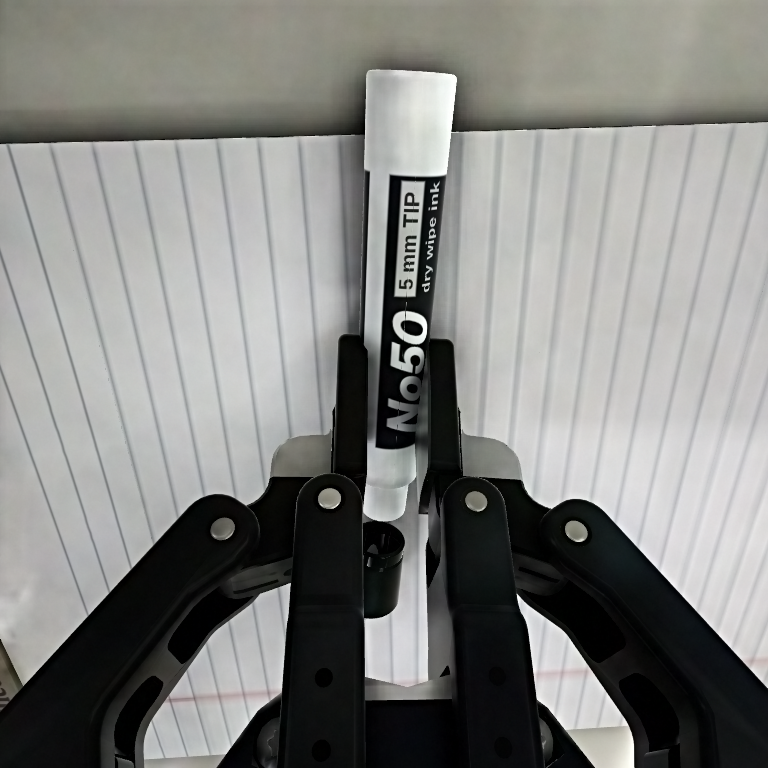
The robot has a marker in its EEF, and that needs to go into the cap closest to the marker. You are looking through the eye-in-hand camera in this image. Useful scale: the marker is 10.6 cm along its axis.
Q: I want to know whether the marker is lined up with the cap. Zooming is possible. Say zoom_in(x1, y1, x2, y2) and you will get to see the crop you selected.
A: zoom_in(230, 350, 500, 620)
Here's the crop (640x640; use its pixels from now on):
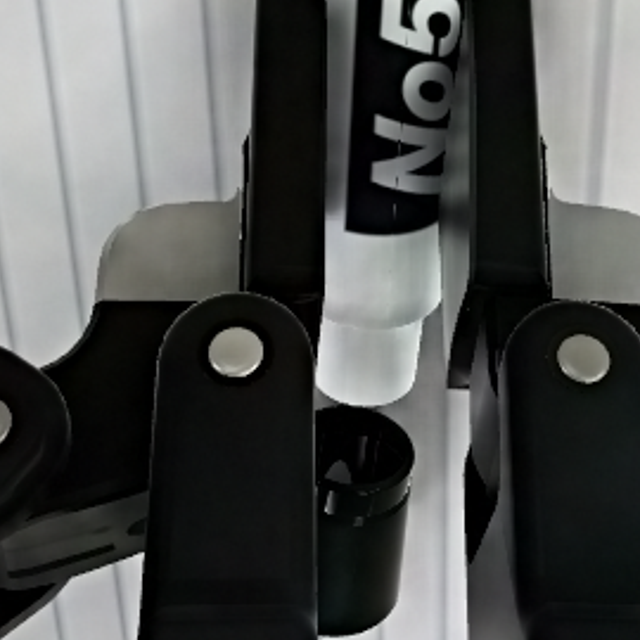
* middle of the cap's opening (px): (351,446)
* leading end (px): (363,372)
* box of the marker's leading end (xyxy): [311, 340, 415, 406]
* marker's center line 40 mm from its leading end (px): (383,65)
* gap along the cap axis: 10.9 mm
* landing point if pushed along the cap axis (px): (352,443)
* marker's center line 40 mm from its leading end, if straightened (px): (412,67)
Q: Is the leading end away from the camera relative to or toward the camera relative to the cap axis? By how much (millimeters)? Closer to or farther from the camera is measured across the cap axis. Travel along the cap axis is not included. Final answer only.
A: away, 0.4 mm
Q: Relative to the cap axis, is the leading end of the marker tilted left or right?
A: right
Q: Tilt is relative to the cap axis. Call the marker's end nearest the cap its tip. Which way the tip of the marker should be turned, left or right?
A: It should be turned to the left.
